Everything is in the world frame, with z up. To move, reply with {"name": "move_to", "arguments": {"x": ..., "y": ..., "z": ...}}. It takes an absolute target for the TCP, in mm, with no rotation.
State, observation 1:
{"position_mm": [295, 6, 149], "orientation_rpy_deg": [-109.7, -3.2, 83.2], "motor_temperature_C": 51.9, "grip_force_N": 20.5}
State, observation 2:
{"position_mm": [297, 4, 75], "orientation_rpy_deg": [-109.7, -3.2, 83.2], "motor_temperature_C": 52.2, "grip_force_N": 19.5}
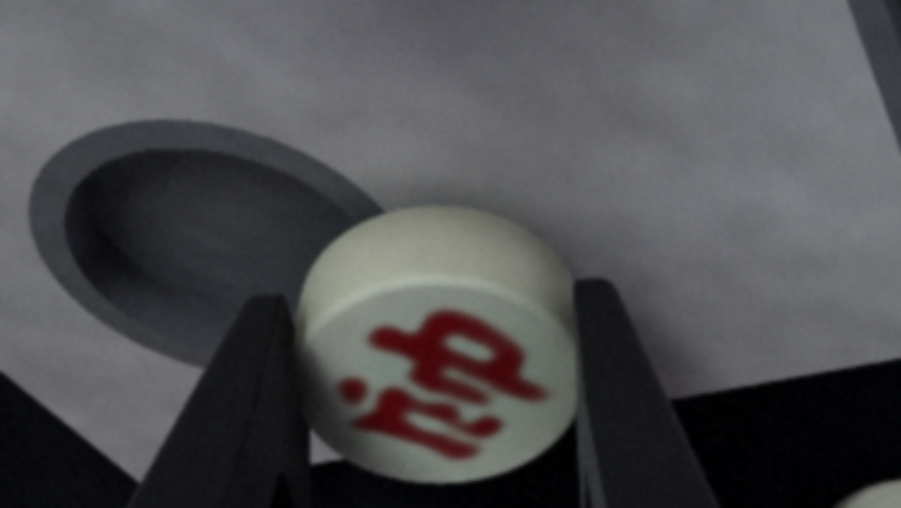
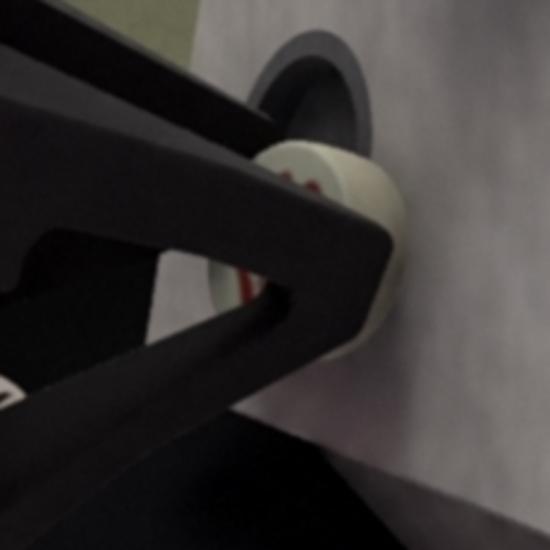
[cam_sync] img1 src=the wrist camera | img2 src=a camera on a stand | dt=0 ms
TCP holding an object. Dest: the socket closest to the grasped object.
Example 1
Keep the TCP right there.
{"name": "move_to", "arguments": {"x": 297, "y": 4, "z": 75}}
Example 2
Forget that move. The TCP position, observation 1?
[295, 6, 149]
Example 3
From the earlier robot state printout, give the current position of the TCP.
[297, 4, 75]
